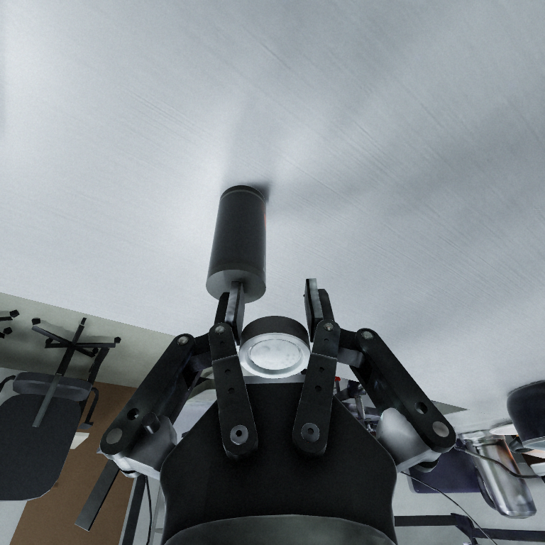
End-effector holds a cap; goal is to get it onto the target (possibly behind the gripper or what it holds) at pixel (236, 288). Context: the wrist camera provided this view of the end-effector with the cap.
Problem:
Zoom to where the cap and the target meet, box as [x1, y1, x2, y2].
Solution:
[160, 180, 410, 430]
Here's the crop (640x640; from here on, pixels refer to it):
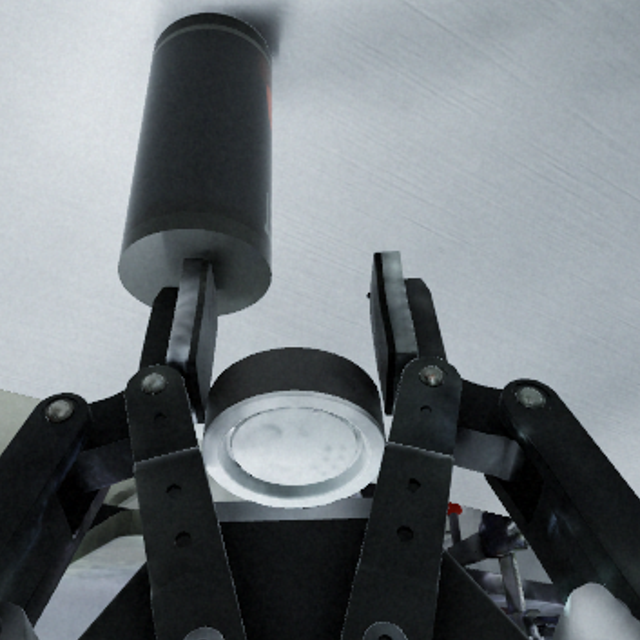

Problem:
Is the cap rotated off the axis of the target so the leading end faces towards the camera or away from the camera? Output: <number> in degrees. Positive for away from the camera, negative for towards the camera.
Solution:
+14
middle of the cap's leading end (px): (293, 408)
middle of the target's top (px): (195, 276)
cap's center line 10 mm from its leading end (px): (294, 444)
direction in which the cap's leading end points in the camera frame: [0.00, -0.60, 0.80]
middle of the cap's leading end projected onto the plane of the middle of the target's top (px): (291, 276)
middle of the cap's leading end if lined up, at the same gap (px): (184, 409)
